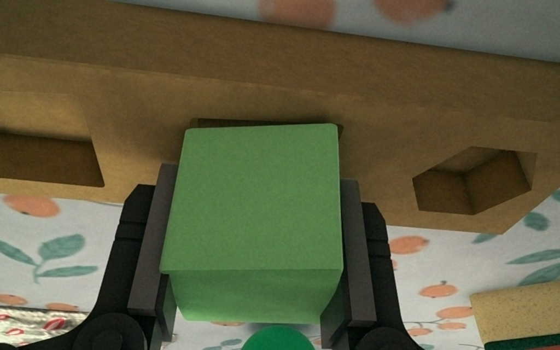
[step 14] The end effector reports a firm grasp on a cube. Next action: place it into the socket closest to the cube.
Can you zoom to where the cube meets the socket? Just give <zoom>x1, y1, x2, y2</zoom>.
<zoom>90, 20, 390, 320</zoom>
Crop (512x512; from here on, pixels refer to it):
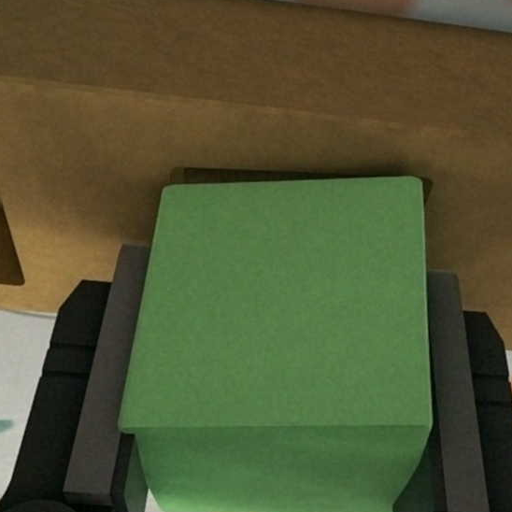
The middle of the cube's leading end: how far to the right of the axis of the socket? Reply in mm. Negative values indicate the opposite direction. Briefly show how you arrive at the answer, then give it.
Leading end at (291,247), socket at (290,245)
Gap along the axis ≈ 1.7 mm
Pushed straight in, it lands at (292,239)
Its miss has a component of 1.8 px to the right
Scale that way ≈ 6.03 px/mm
Offset = 1.8 / 6.03 = 0.3 mm
Answer: 0.3
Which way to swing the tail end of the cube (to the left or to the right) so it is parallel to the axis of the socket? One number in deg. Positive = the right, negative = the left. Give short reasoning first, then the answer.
Leading end at (291,247)
30 mm back along its center line: (284,419)
If it were straight, that would be at (285,418)
The difference has a component of 1.1 px to the left
At about 7.18 px/mm, that's 1.1 / 7.18 = 0.2 mm
Its tail end leans asin(0.2 / 30) = 0° that way
Answer: 0
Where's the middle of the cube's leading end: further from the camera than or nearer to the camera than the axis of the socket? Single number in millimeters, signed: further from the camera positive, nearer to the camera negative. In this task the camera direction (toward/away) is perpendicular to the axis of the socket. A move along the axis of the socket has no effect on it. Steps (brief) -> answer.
Leading end at (291,247), socket at (290,245)
Gap along the axis ≈ 1.7 mm
Pushed straight in, it lands at (292,239)
Its miss has a component of 6.4 px nearer to the camera
Scale that way ≈ 3.69 px/mm
Offset = 6.4 / 3.69 = 1.7 mm
Answer: -1.7
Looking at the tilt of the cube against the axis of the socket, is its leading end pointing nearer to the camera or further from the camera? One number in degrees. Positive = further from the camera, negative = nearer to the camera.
-1
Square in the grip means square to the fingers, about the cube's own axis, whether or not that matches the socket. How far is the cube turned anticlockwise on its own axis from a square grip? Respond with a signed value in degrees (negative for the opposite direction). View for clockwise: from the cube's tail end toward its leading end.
6
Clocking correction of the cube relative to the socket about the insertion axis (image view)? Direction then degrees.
CW 7 deg
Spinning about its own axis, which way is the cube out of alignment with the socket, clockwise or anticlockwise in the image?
It's out anticlockwise.
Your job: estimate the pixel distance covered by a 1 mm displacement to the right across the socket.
6.0
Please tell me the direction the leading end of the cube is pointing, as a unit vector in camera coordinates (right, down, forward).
[0.01, -0.82, 0.58]
